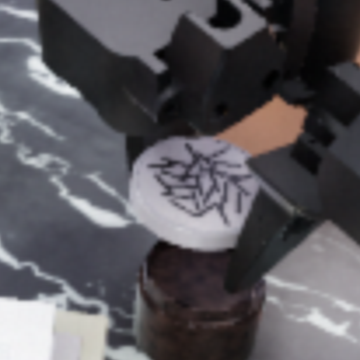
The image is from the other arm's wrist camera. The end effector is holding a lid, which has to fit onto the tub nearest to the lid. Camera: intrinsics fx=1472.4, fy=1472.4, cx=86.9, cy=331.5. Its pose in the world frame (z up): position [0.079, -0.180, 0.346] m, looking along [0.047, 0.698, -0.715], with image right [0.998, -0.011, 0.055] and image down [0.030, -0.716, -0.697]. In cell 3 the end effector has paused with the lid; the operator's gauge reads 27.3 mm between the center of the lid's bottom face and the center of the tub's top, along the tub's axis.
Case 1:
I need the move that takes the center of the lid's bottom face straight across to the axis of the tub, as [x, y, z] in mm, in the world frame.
[4.3, -4.7, 0.0]

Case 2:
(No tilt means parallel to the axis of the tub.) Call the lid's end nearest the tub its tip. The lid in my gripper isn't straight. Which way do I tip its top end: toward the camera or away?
Away from the camera.

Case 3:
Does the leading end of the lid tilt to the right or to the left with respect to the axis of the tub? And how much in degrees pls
left, 2 degrees

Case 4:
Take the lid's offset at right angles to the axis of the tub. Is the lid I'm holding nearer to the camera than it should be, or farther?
It's farther than it should be.

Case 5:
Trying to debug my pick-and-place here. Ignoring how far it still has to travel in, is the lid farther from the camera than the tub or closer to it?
Farther

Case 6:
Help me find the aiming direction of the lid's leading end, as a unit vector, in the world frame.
[-0.03, 0.06, -1.00]

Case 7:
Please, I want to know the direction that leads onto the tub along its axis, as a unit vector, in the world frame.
[0.00, 0.00, -1.00]
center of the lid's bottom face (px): (199, 200)
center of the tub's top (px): (204, 268)
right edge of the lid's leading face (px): (270, 212)
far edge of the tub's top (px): (210, 229)
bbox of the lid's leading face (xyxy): [128, 152, 270, 251]
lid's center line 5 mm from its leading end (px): (202, 189)
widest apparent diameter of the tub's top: 119 px
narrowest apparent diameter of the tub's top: 80 px
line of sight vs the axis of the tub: 47 degrees
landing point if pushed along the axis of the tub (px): (191, 259)
